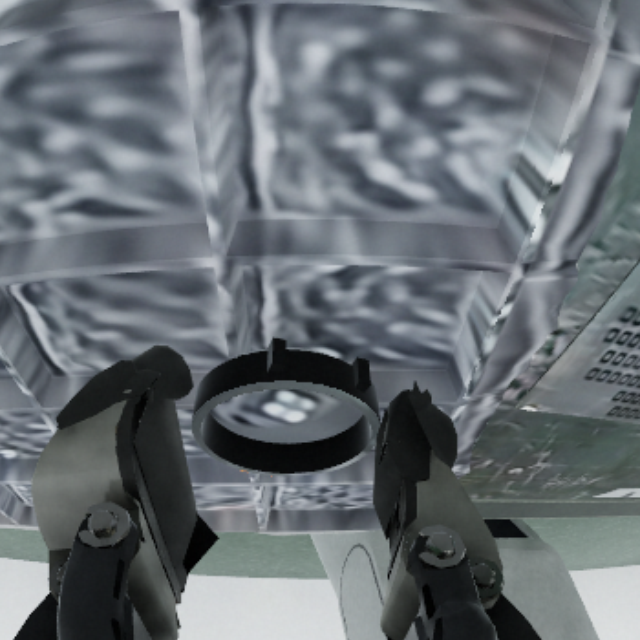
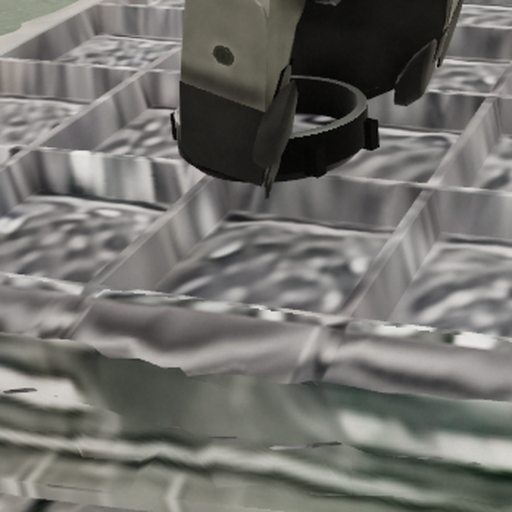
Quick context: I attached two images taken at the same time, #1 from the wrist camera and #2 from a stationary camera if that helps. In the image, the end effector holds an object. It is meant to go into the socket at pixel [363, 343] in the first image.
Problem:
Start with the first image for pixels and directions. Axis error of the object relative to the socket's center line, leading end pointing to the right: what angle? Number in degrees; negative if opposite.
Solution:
1
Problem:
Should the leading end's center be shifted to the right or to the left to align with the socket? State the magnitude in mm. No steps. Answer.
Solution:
right, 21 mm
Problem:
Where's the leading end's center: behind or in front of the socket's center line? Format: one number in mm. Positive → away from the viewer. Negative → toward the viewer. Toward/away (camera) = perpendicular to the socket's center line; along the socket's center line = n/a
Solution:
5
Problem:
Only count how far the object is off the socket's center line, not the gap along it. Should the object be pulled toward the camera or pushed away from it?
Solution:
pulled
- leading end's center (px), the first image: [286, 396]
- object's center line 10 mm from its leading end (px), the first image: [286, 430]
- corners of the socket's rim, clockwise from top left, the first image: [227, 266], [511, 272], [456, 401], [246, 402]
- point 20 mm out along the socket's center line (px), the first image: [370, 406]
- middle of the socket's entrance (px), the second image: [273, 233]
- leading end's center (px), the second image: [275, 150]
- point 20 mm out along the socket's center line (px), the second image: [267, 154]
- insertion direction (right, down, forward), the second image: [0.03, 0.93, 0.38]
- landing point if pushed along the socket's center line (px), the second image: [278, 196]
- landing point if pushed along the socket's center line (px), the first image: [286, 360]
